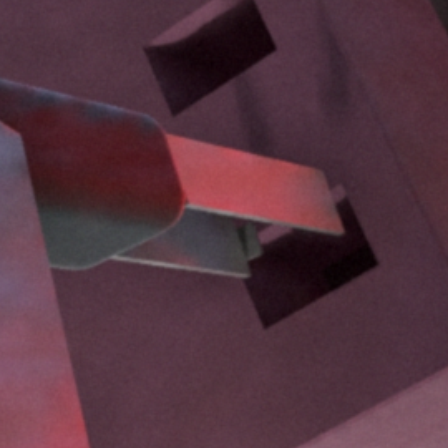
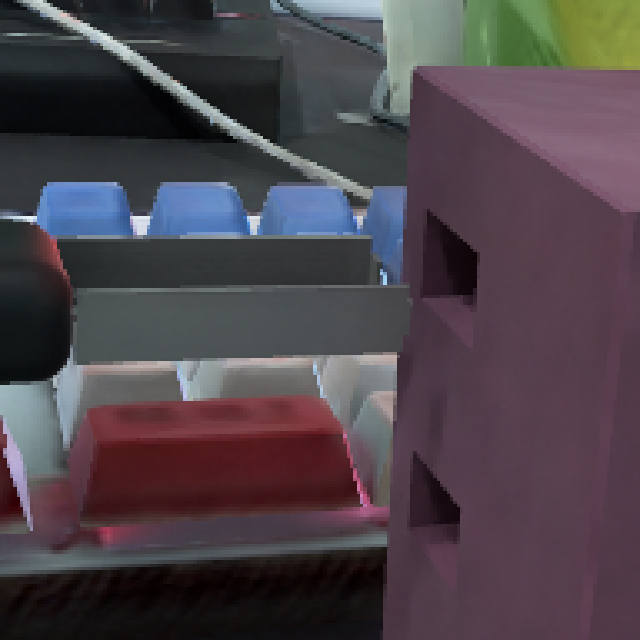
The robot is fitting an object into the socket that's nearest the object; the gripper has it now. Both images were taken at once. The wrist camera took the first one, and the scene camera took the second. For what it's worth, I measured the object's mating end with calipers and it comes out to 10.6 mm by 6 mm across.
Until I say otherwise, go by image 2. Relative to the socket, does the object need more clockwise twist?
No.

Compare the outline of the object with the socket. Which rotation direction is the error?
Clockwise

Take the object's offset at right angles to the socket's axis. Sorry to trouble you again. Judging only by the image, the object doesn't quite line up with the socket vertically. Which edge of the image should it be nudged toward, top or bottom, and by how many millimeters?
Top, 1 mm

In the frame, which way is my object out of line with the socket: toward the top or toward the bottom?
bottom

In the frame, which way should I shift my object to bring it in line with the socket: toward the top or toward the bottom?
top

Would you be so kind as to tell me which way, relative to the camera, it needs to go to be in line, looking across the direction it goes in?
Toward the camera

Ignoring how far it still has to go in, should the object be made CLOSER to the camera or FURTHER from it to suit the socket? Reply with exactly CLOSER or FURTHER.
CLOSER

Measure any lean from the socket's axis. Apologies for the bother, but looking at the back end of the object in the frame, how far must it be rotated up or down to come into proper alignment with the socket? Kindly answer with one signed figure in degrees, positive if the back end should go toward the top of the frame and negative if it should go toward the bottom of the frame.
-2°
